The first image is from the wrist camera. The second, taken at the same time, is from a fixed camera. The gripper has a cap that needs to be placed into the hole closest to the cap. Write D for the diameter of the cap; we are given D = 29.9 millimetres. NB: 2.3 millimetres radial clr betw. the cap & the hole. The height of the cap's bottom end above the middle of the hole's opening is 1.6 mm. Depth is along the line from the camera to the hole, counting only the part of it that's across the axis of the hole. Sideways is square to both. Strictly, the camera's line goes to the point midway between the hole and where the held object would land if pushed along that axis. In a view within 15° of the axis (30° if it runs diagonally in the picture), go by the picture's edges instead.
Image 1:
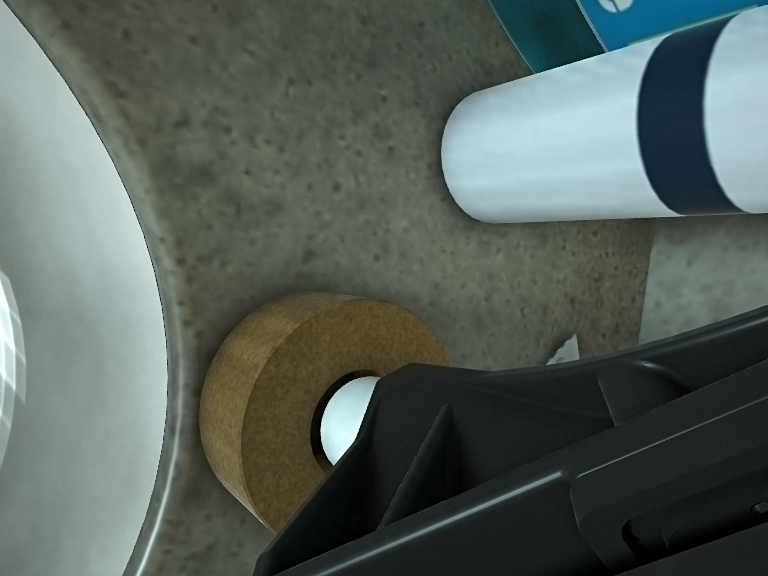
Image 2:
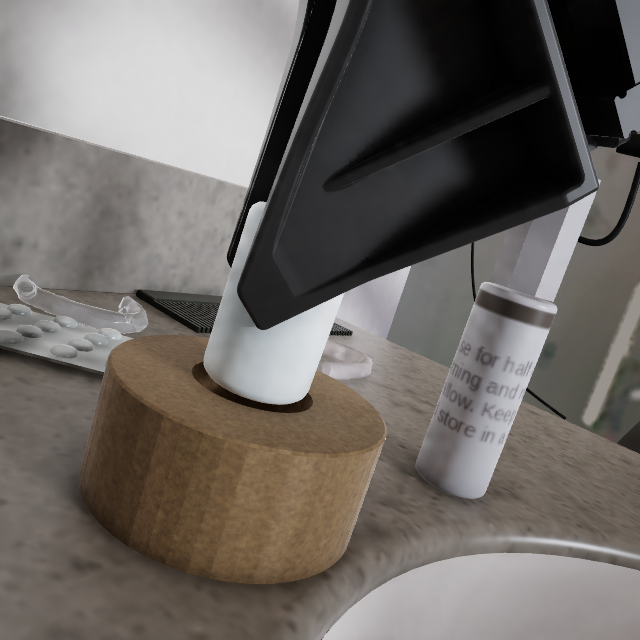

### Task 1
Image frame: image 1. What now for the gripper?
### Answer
Tilt the cap's tail end 4 degrees to the far side, pivoting on its leading end. Then push it straight in.
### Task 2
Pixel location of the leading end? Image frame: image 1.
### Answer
[363, 424]
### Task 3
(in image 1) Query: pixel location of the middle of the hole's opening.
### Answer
[361, 425]
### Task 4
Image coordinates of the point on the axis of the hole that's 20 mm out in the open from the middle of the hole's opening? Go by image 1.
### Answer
[399, 443]
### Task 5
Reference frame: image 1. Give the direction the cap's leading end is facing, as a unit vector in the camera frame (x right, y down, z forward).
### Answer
[-0.51, -0.02, 0.86]
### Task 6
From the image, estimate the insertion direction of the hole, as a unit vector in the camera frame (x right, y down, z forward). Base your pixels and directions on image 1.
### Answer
[-0.56, -0.06, 0.83]
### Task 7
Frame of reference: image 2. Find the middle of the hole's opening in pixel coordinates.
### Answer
[253, 385]
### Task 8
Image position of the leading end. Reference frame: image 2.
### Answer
[254, 380]
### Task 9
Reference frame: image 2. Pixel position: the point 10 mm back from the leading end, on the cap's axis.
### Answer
[265, 347]
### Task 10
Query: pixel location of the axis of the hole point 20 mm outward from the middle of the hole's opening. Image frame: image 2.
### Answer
[273, 317]
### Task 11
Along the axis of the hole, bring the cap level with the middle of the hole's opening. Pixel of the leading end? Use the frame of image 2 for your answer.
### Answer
[252, 385]
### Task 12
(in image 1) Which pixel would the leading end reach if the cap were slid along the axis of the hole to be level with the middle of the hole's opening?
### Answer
[360, 423]
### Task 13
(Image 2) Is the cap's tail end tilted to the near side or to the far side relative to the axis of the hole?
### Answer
Near side
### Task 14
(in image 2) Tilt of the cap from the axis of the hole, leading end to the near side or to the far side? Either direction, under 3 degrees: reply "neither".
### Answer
Far side
